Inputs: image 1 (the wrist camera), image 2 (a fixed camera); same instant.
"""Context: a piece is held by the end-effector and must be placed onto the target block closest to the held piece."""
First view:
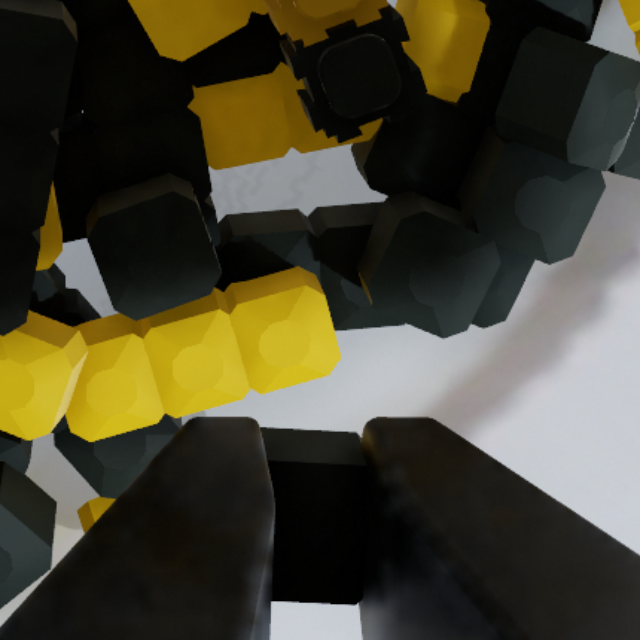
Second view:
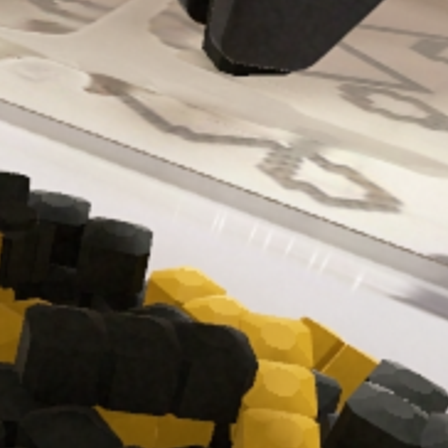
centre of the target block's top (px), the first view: (199, 368)
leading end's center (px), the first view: (302, 496)
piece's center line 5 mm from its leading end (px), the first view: (309, 524)
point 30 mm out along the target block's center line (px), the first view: (237, 533)
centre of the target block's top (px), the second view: (224, 305)
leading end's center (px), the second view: (247, 59)
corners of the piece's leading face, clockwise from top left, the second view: (198, 43), (270, 43), (298, 75), (222, 76)
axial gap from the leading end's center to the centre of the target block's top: 28 mm
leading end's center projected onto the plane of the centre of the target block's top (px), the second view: (197, 287)
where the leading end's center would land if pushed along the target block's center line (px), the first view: (254, 346)
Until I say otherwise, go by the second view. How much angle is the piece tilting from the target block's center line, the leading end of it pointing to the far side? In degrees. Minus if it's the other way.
4
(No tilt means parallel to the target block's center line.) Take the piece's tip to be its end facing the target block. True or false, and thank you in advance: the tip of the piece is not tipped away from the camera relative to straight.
False
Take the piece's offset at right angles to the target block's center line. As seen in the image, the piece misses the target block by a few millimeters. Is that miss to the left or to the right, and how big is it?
To the left, 3 mm
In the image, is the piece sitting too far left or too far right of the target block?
Left
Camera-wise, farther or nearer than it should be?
Farther
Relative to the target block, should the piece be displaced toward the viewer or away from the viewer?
Toward the viewer
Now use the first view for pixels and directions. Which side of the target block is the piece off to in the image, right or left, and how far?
Right, 4 mm
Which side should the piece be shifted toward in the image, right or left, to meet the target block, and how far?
Left, 4 mm
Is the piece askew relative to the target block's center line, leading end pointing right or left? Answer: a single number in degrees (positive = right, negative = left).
1
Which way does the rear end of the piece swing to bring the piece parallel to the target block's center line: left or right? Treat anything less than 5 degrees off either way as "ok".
ok
